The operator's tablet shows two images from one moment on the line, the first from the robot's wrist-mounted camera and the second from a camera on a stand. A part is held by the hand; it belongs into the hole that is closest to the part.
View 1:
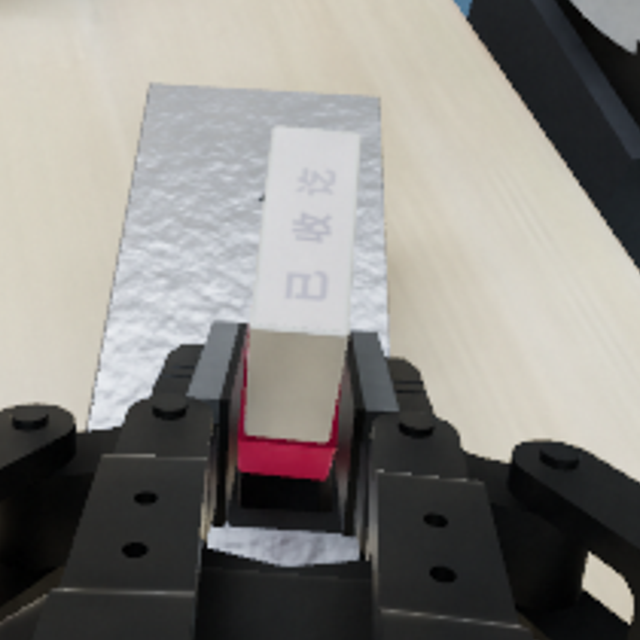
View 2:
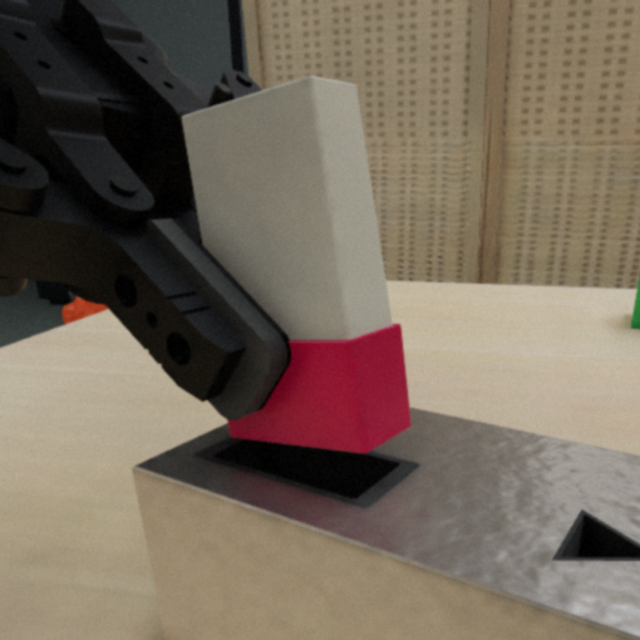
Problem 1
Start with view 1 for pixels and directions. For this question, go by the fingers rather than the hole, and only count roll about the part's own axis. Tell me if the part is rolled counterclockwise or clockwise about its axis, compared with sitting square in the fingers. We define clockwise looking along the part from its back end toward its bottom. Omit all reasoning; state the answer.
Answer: clockwise
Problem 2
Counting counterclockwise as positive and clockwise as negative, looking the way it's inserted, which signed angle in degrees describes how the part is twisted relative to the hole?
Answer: -3°
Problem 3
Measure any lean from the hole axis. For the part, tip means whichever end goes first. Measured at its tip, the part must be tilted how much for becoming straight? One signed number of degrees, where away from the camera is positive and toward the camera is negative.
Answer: -8°
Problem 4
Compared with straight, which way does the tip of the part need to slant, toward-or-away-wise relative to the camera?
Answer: Toward the camera
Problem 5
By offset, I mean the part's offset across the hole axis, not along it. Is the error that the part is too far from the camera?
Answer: Yes
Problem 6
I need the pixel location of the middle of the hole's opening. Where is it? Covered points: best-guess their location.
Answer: [288, 419]
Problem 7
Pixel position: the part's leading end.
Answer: [290, 385]
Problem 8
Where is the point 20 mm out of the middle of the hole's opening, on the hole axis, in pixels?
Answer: [294, 373]
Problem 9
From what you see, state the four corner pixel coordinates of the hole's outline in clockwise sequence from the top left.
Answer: [248, 337], [333, 342], [333, 513], [237, 507]
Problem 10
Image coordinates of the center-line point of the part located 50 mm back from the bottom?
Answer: [302, 274]
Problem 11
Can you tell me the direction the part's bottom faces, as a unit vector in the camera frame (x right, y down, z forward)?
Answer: [0.00, 0.44, 0.90]
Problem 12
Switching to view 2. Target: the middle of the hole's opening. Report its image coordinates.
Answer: [305, 459]
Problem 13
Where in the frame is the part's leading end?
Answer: [318, 432]
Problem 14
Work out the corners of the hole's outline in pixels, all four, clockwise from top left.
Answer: [210, 456], [265, 428], [401, 463], [355, 499]
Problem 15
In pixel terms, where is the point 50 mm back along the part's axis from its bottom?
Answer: [279, 187]
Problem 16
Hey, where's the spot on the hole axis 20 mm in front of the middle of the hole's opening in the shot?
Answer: [300, 376]
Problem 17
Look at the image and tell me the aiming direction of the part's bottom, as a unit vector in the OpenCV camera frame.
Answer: [0.11, 0.93, 0.34]
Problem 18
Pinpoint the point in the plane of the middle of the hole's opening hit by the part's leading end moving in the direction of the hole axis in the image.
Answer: [320, 463]
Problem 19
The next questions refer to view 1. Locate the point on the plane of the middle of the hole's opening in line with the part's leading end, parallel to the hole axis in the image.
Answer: [288, 402]
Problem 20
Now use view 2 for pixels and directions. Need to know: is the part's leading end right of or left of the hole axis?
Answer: right
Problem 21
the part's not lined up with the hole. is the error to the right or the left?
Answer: to the right
